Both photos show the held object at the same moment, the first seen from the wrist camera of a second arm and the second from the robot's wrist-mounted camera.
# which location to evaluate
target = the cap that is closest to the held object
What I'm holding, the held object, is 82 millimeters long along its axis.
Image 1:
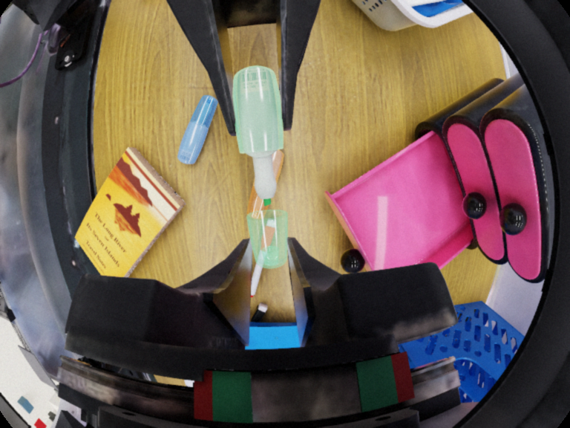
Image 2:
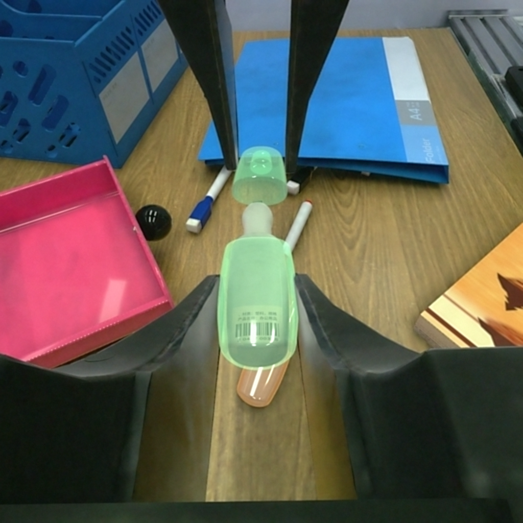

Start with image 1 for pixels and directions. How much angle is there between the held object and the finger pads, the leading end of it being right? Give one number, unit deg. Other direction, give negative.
0.4

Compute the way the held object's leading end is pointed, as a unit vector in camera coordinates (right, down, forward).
[0.08, 0.93, 0.35]

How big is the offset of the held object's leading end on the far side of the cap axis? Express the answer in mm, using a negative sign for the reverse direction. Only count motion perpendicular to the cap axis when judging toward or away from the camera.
2.0

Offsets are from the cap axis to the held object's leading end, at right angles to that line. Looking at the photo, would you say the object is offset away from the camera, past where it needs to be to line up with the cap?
Yes

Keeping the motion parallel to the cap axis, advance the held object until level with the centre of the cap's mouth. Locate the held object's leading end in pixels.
(268, 213)

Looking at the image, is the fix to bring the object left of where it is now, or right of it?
The fix is to bring it left.

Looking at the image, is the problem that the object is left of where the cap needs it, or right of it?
It's right of it.

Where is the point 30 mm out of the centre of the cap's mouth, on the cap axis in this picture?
(263, 165)

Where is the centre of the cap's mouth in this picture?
(267, 214)

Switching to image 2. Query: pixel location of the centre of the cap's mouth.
(259, 191)

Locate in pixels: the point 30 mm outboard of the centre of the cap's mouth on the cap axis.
(257, 229)

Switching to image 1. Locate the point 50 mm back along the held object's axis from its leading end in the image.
(258, 121)

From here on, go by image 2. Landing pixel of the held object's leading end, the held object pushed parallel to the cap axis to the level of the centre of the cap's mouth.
(258, 195)

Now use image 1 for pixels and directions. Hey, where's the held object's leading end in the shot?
(267, 205)

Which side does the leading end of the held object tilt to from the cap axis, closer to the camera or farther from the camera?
closer

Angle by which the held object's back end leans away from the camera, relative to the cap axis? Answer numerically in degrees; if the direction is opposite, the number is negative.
4.0

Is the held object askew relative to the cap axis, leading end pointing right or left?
right

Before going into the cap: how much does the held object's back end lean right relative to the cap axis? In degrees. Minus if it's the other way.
-1.7

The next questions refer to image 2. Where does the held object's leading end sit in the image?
(257, 201)

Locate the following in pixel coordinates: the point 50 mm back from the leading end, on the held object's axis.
(257, 282)

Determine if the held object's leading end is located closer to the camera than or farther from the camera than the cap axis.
farther

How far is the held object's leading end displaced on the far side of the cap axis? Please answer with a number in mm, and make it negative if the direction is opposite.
2.1
